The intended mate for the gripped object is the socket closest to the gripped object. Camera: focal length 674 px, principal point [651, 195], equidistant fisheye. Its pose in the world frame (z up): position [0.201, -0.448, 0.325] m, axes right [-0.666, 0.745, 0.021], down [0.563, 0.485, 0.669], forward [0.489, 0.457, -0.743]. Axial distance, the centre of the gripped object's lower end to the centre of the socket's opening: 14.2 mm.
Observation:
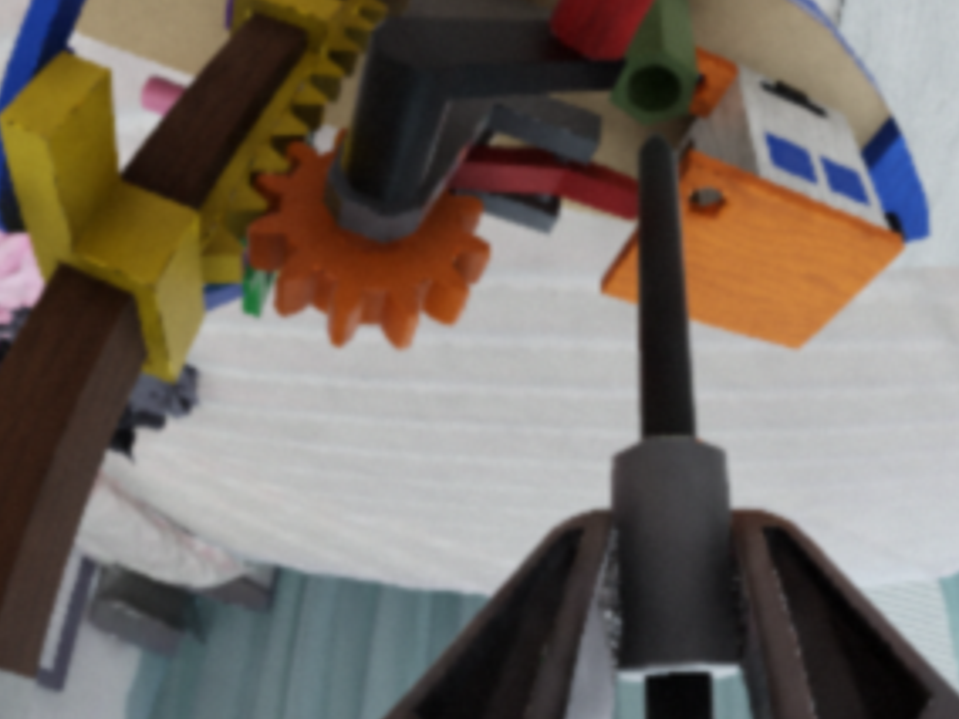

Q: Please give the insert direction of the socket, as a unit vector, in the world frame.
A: [0.00, 0.00, -1.00]
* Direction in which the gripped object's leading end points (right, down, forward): [-0.02, -0.67, 0.74]
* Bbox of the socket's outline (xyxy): [625, 65, 681, 112]
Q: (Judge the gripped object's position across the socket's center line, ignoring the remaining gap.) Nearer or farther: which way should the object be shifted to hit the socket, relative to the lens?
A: Nearer
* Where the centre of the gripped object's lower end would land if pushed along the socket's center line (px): [654, 104]
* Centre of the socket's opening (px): [653, 89]
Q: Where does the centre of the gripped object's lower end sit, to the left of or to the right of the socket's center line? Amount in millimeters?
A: 0.0 mm
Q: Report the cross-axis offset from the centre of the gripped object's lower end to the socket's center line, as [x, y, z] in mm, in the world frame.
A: [-3.3, -3.2, 0.0]
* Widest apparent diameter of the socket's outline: 56 px
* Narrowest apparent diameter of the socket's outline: 47 px
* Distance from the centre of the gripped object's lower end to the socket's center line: 4.6 mm
